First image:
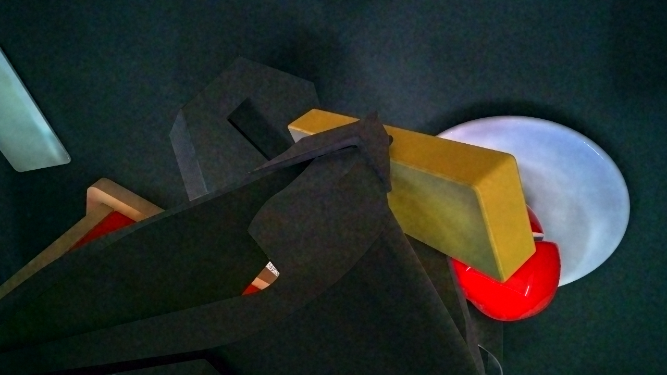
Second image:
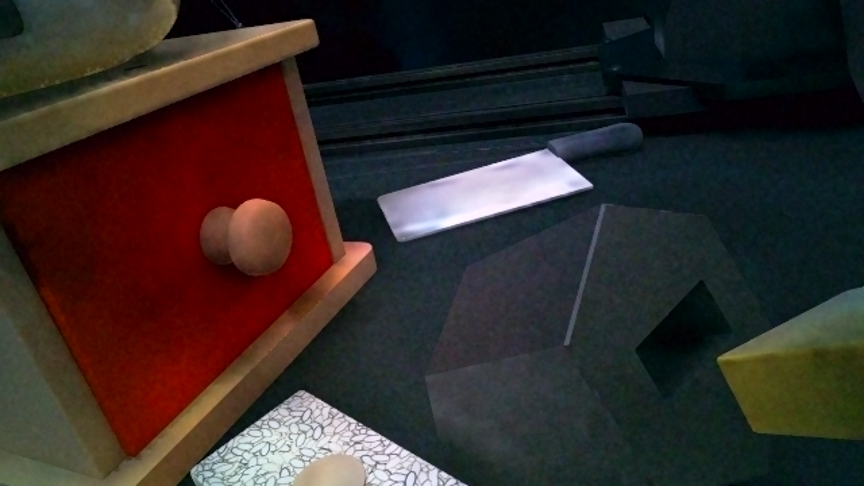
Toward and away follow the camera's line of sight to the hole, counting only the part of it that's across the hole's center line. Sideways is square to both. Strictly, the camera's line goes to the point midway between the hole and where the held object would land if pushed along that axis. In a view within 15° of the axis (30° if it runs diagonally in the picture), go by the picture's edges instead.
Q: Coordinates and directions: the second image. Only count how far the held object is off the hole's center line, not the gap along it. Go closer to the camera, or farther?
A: Farther.

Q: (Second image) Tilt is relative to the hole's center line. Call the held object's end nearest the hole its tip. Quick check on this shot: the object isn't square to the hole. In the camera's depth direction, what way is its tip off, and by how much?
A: Away from the camera, 21°

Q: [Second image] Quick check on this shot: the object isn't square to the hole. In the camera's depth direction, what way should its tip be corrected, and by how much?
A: Toward the camera, 21°

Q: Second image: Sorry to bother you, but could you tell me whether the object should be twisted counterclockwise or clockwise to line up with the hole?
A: Counterclockwise

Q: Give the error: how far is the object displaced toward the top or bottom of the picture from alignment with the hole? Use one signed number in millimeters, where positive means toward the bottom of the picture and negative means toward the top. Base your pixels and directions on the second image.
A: +5.8 mm
